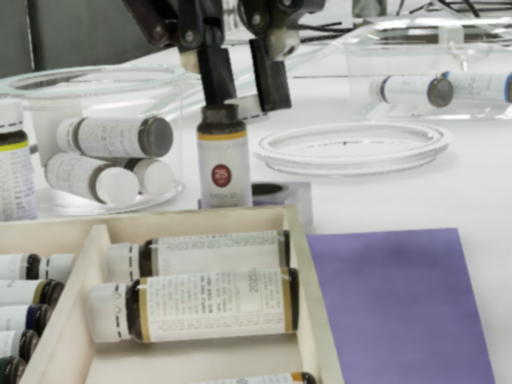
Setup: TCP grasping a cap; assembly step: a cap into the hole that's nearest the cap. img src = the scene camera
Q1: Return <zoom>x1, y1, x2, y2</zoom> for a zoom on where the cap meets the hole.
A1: <zoom>180, 90, 330, 240</zoom>
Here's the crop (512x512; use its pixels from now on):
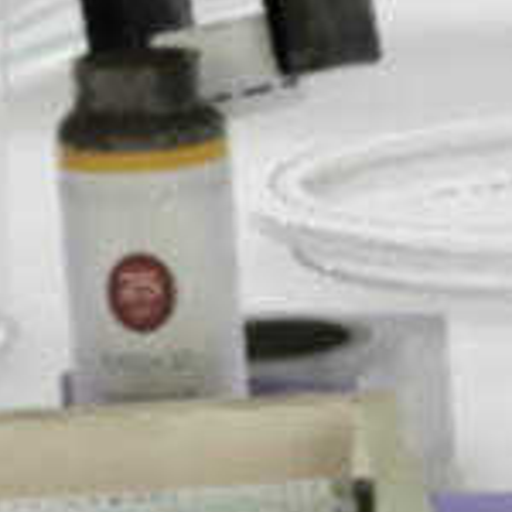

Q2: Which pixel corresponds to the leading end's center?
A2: (239, 113)

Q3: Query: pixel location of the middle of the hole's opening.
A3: (268, 339)

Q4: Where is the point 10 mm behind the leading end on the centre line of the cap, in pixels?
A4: (225, 46)

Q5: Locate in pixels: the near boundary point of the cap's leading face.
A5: (238, 117)

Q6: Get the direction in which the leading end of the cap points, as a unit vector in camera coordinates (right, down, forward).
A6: [0.21, 0.97, 0.11]

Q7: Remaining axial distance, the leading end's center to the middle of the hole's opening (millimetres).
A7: 34.6 mm

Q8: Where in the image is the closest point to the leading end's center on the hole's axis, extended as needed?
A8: (253, 111)

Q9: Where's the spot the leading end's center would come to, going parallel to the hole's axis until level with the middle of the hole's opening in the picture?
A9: (254, 342)

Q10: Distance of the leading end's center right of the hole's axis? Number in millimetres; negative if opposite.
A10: -2.1

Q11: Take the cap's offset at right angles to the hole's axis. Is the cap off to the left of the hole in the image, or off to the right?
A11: It's off to the left.

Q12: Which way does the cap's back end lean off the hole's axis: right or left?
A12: Left

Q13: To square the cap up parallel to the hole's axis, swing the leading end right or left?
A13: Left

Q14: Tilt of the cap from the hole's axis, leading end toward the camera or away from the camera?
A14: Toward

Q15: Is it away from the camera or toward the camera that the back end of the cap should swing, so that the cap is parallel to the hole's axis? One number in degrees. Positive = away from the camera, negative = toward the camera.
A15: -7

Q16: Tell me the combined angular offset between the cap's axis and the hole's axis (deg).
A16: 11
